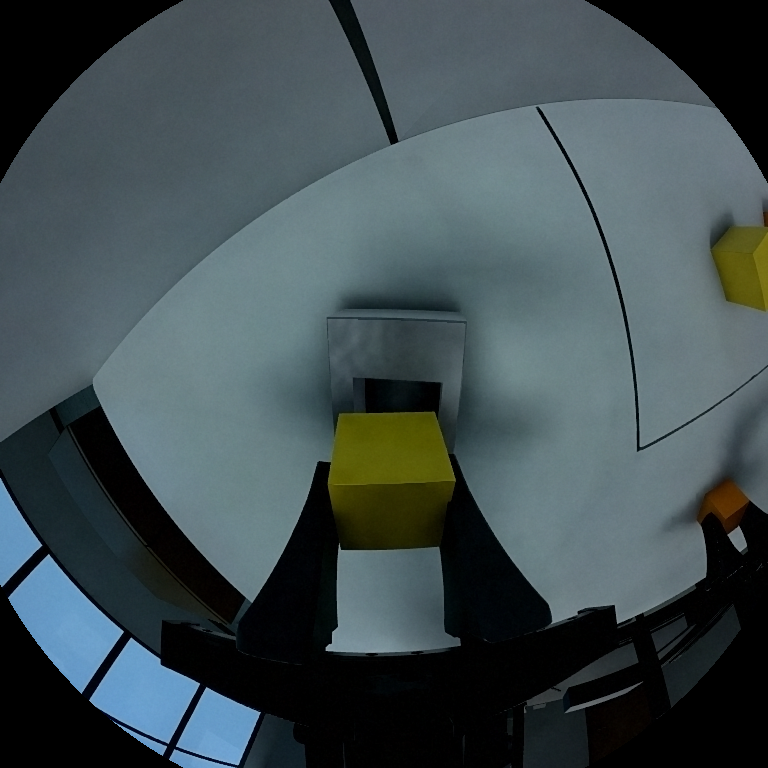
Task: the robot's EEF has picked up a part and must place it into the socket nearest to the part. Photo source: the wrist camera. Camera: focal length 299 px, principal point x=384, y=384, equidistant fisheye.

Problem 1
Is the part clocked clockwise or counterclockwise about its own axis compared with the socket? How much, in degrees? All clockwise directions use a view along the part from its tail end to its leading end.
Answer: 0 degrees
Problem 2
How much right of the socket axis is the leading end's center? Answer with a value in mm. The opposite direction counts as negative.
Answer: -0.4
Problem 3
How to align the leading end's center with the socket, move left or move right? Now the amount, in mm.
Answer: right, 0.4 mm
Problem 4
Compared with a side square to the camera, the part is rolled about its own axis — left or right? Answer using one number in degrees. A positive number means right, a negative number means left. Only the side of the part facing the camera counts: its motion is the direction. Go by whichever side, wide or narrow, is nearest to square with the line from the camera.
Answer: +3
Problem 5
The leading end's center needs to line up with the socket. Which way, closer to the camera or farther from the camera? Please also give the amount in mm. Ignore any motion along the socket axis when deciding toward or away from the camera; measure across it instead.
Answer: closer, 8.4 mm
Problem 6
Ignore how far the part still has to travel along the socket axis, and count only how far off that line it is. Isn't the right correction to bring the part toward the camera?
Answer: Yes
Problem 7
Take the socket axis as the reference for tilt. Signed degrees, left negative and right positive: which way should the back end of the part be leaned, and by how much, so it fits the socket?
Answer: -12°
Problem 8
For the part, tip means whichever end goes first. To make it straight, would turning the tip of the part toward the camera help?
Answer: No
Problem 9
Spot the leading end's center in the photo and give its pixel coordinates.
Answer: x=387, y=449
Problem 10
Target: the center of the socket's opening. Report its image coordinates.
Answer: x=396, y=420
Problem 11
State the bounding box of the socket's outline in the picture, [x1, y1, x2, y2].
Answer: [352, 377, 442, 459]
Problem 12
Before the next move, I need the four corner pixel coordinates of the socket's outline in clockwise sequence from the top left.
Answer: x=352, y=377, x=442, y=382, x=435, y=459, x=356, y=452
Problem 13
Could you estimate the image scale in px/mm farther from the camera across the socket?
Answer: 1.8
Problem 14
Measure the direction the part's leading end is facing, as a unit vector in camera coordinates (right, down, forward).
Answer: [-0.03, -0.47, 0.88]
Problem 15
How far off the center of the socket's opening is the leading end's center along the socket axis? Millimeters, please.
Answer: 13.1 mm
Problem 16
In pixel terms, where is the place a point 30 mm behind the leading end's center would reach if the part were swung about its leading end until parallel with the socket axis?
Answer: x=374, y=493
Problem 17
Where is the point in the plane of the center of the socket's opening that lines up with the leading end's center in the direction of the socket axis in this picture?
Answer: x=391, y=434
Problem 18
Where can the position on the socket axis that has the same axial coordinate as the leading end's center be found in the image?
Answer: x=392, y=434
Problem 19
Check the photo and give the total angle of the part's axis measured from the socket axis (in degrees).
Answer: 13 degrees
